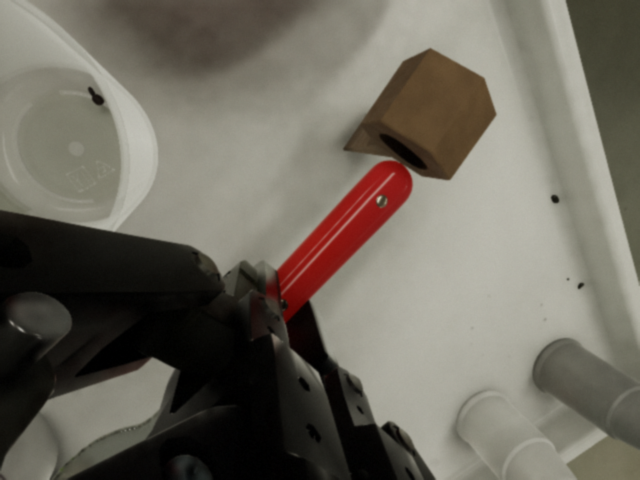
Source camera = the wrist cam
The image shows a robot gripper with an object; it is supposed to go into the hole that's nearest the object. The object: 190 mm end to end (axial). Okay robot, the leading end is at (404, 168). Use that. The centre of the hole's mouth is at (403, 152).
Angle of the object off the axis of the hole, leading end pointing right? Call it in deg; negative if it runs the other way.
9
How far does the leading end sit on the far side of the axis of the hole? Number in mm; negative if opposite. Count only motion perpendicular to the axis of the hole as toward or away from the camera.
4.9
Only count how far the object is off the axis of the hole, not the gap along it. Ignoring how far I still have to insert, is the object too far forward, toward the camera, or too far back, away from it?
It's too far back.
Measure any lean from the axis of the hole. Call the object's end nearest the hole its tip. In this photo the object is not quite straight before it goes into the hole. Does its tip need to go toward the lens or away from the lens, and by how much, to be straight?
Toward the lens, 11°
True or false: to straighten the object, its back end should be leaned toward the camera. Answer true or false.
false
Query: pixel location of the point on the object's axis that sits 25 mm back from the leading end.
(358, 216)
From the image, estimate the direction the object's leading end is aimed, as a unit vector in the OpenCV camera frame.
[0.69, -0.71, 0.12]
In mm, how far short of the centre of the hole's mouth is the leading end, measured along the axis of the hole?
3.3 mm
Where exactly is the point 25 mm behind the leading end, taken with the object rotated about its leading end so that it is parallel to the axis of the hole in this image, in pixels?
(365, 224)
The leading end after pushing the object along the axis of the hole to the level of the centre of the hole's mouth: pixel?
(410, 160)
